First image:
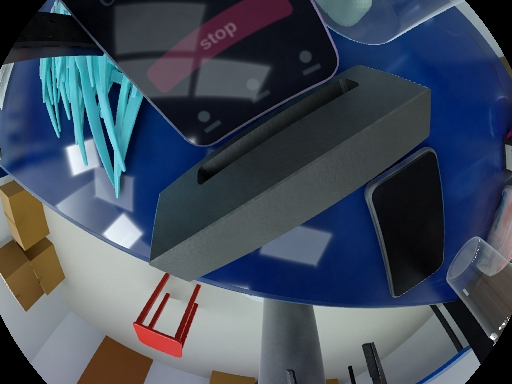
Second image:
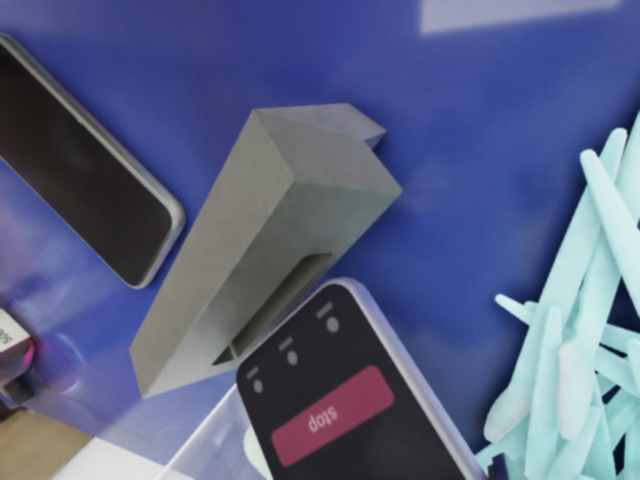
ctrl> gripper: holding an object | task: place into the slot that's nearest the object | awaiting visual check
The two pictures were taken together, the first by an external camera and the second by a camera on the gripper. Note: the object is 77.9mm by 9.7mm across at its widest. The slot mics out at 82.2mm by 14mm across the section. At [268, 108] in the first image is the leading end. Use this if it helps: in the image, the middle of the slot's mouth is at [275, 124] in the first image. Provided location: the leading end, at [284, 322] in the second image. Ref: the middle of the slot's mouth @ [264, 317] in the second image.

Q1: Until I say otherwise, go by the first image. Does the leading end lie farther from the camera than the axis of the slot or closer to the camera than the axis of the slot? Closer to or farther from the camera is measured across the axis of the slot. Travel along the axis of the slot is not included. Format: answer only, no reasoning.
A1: Farther

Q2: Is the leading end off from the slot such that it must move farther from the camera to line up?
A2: No

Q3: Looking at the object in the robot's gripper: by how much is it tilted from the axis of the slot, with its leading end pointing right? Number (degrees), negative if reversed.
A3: 1

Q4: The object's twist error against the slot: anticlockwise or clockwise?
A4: The twist error is clockwise.

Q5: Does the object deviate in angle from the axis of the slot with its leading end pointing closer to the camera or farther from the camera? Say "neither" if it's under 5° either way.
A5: neither
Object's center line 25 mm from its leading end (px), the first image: [238, 62]
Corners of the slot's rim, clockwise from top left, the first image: [197, 169], [342, 77], [362, 84], [197, 187]
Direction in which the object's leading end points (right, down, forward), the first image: [0.51, 0.57, 0.64]
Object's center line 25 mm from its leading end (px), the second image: [313, 379]
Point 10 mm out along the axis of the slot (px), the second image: [274, 340]
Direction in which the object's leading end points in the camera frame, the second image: [-0.48, -0.77, 0.43]
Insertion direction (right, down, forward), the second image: [-0.46, -0.78, 0.43]
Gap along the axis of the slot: 3 mm
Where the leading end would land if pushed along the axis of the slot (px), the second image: [281, 315]
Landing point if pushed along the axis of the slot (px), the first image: [272, 114]
